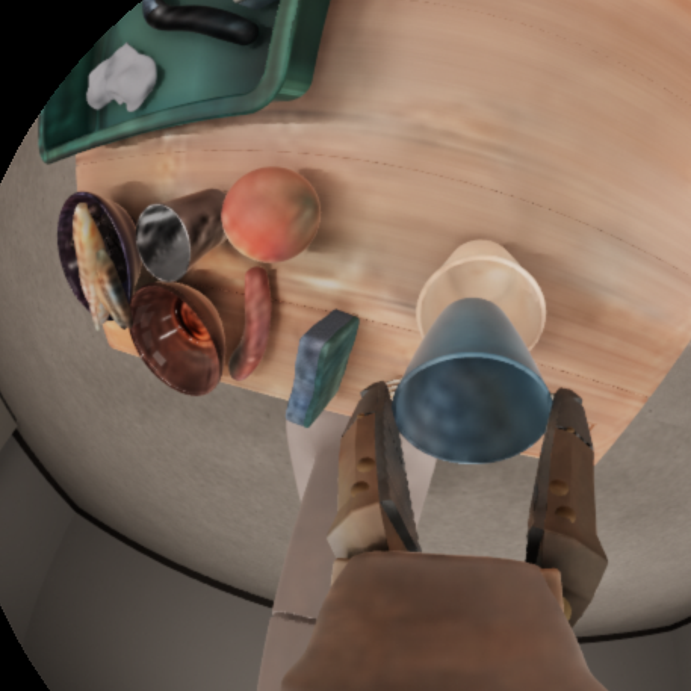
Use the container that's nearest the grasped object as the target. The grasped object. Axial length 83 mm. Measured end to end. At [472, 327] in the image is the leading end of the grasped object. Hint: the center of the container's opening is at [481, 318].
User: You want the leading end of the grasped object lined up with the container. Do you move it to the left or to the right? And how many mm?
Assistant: 5.7 mm right
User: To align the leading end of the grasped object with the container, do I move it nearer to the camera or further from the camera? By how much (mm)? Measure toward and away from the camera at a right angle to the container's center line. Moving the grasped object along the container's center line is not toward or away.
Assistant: 5.1 mm nearer
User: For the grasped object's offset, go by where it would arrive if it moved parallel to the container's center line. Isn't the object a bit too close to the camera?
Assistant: No
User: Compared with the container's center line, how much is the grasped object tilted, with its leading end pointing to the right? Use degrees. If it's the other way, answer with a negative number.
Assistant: 0
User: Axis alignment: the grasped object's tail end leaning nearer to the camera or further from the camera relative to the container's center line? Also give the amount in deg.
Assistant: 3 degrees further
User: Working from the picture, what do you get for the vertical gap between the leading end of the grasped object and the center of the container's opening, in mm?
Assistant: 3.0
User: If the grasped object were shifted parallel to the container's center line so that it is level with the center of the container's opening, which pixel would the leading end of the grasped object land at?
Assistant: [472, 325]
